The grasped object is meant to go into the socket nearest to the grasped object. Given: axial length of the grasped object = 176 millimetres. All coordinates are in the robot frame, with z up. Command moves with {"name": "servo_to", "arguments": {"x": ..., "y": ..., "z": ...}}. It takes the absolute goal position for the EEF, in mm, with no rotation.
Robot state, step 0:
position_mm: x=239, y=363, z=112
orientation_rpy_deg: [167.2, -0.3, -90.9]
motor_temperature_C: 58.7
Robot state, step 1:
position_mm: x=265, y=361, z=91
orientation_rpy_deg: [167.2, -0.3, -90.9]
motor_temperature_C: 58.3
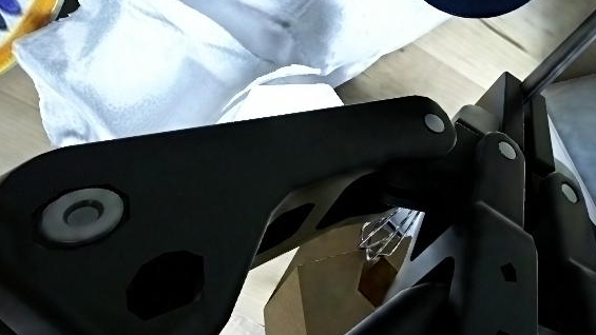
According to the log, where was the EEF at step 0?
x=239, y=363, z=112
